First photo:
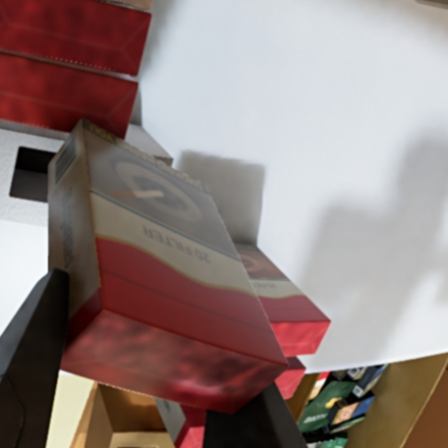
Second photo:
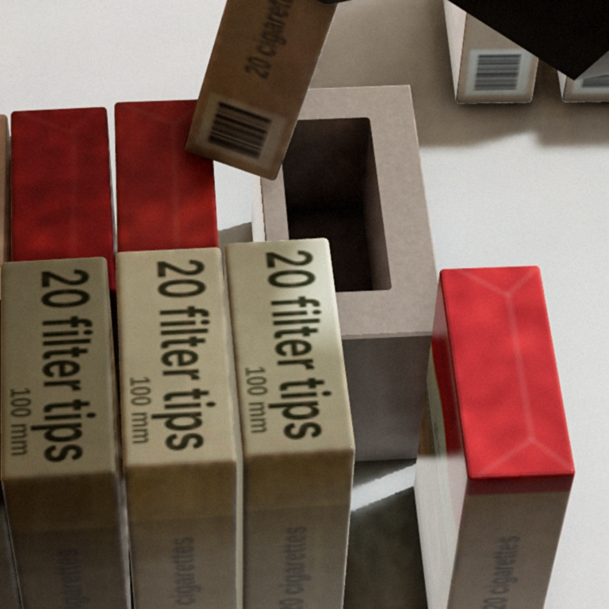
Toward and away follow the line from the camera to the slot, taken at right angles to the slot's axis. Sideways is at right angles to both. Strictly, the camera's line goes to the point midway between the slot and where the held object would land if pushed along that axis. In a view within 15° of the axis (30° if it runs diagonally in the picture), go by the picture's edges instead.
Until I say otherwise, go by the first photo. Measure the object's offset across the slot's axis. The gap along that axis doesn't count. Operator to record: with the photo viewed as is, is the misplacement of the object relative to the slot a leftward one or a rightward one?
Rightward

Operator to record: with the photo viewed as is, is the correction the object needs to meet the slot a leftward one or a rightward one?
Leftward

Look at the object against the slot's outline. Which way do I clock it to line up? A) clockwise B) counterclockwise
B

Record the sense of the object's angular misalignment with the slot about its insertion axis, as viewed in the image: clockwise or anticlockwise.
clockwise

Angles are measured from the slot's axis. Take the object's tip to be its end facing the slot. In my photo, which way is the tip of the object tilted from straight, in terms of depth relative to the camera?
Toward the camera

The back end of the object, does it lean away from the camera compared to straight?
Yes

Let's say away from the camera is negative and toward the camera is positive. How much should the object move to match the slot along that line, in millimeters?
-7.8 mm

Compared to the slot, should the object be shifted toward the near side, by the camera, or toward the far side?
Toward the far side, 7.8 mm.

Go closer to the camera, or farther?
Farther.

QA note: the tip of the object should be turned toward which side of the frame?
Left
